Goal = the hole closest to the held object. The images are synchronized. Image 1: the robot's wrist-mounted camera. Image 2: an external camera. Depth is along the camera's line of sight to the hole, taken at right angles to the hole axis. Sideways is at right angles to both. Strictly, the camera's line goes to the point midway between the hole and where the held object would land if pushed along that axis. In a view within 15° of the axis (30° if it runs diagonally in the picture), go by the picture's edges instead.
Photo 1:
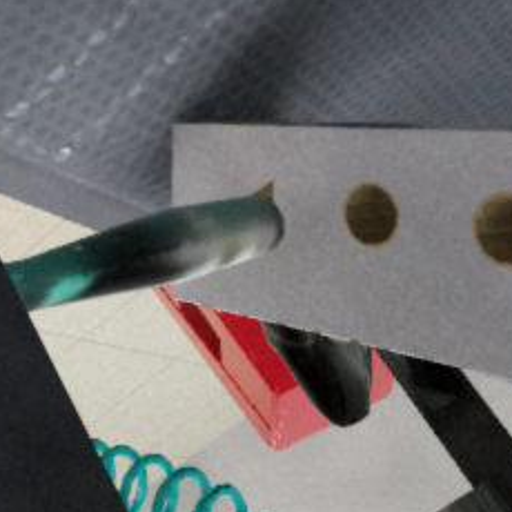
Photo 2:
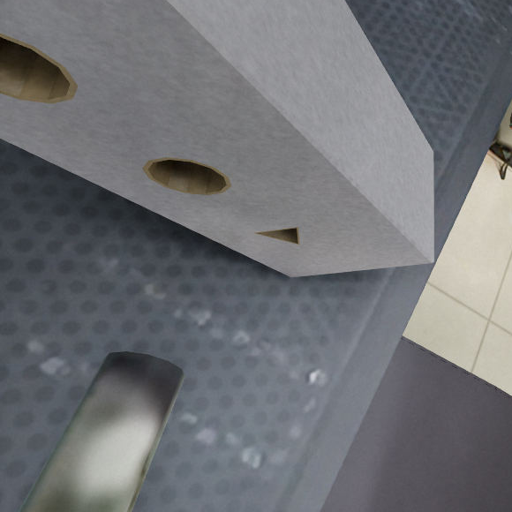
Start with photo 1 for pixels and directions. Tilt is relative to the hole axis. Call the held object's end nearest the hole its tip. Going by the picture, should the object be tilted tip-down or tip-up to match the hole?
tip-down
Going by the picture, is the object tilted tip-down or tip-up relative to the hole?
tip-up
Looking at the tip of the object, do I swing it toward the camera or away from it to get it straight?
Toward
